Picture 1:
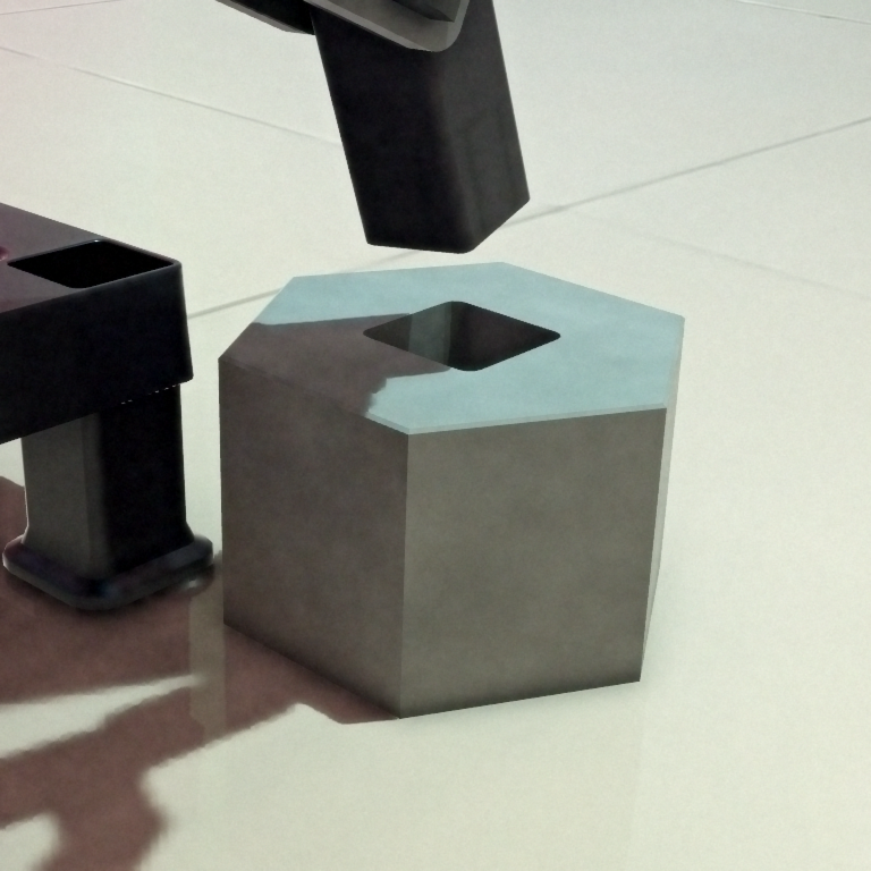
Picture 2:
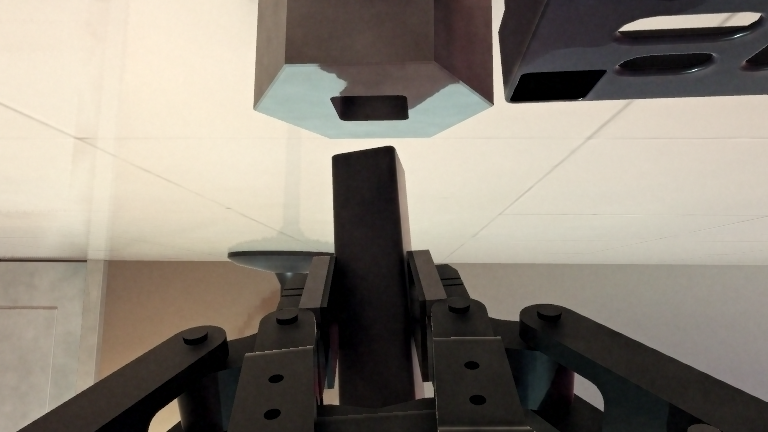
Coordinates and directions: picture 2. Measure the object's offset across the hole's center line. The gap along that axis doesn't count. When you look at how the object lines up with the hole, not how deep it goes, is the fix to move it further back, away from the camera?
Yes

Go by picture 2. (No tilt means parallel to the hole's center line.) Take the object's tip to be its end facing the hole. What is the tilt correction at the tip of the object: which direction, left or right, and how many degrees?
Right, 4°

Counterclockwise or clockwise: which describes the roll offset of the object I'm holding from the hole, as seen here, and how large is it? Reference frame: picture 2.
Counterclockwise, 8°.

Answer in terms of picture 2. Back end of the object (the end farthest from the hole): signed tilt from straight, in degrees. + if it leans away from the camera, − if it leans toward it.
-15°
